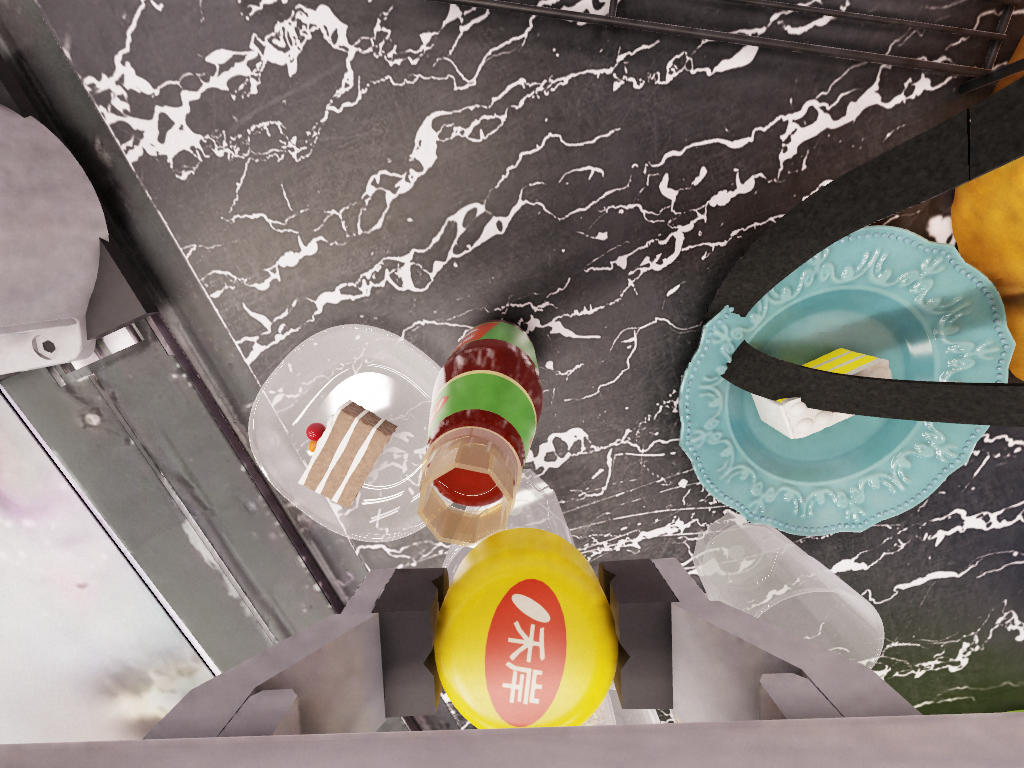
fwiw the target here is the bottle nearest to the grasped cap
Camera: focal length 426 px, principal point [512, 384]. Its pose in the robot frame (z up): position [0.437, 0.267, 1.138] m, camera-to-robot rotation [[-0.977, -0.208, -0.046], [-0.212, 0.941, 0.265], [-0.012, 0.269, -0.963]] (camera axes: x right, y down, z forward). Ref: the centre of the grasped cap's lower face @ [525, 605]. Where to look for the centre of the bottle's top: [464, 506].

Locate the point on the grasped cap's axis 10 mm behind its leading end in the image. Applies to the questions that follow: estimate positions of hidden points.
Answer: [525, 630]
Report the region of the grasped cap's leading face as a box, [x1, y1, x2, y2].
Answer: [448, 527, 602, 686]
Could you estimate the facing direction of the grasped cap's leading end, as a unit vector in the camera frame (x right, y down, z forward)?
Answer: [0.02, 0.08, 1.00]
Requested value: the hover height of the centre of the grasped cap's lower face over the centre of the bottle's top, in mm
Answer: 28.1
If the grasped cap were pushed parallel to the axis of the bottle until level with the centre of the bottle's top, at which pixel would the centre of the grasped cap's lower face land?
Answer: [523, 524]
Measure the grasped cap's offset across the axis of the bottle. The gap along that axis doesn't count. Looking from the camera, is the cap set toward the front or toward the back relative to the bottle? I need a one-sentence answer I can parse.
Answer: It is set toward the back.
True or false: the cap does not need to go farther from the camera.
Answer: True
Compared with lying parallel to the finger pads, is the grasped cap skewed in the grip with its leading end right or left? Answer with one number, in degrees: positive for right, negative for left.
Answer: 0.3
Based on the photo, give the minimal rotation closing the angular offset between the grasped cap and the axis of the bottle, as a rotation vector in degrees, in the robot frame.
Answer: [-19, -5, 0]
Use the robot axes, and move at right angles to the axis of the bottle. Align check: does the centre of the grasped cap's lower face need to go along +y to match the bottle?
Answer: No
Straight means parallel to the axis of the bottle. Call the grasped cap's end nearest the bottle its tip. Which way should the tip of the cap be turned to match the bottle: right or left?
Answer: Left
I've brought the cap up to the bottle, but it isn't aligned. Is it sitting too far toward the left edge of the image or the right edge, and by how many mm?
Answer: The right edge, 15.8 mm
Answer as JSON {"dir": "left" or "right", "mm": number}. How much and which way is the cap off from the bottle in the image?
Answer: {"dir": "right", "mm": 15.8}
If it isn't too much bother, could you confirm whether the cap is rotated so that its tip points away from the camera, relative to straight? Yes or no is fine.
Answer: Yes
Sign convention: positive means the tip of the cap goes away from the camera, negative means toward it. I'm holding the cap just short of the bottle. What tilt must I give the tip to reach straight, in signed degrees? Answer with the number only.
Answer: -19.9
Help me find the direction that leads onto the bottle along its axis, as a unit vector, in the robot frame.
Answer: [0.00, 0.00, -1.00]
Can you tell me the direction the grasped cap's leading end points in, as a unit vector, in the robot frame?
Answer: [-0.09, 0.33, -0.94]
